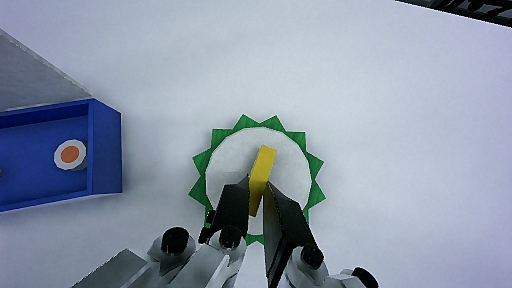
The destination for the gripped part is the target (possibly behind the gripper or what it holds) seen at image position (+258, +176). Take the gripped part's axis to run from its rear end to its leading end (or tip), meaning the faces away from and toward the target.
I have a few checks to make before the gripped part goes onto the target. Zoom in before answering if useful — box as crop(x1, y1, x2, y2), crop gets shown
crop(150, 68, 370, 288)
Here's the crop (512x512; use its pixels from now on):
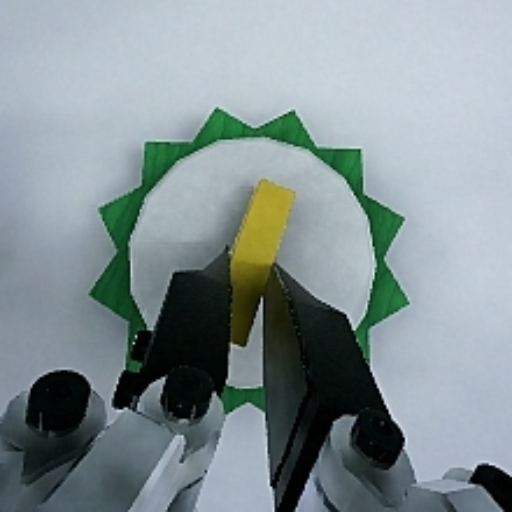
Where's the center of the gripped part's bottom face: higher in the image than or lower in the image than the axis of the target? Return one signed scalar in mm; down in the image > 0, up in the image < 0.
3.0
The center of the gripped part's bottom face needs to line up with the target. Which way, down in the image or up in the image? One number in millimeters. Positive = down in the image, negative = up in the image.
-3.0
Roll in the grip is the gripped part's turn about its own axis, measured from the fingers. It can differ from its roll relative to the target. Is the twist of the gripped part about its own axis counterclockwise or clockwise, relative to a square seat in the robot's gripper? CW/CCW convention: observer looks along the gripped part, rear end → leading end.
clockwise
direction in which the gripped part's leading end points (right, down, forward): [-0.18, 0.40, 0.90]
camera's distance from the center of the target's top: 12.6 cm
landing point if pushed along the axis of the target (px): (246, 263)
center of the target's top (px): (253, 253)
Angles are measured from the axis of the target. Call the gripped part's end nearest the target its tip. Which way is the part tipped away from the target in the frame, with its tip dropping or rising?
dropping
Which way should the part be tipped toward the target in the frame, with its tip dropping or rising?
rising
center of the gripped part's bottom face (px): (247, 263)
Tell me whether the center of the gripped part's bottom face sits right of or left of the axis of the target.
left
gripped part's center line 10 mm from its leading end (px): (254, 255)
